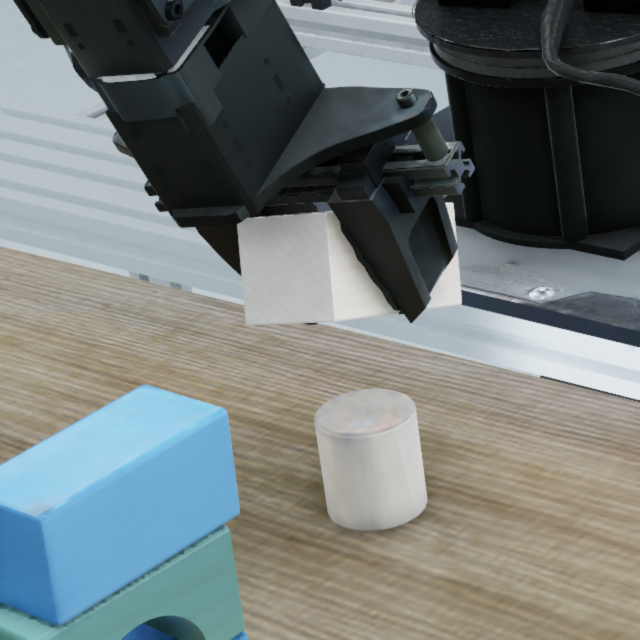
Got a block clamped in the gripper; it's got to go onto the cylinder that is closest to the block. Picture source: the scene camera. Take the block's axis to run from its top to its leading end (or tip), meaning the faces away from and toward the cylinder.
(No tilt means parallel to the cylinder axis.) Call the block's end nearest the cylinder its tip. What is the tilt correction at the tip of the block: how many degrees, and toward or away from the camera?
22° away from the camera
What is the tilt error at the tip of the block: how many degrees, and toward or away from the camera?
22° toward the camera
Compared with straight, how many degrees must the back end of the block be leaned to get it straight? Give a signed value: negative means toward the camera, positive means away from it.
-22°
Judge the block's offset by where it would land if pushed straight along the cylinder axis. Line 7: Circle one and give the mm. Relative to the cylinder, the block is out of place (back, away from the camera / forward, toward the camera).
Forward, toward the camera, 1.4 mm
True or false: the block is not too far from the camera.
True
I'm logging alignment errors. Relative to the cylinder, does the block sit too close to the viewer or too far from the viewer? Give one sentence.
It sits too close to the viewer.
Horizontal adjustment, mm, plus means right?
-1.4 mm
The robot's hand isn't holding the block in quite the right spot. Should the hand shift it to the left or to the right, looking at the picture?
It should shift it to the left.
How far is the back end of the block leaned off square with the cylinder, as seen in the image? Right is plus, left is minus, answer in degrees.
4°
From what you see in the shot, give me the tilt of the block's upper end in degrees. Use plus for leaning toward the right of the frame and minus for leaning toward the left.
4°
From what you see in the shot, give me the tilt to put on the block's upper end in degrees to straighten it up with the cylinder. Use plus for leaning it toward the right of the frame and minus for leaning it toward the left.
-4°
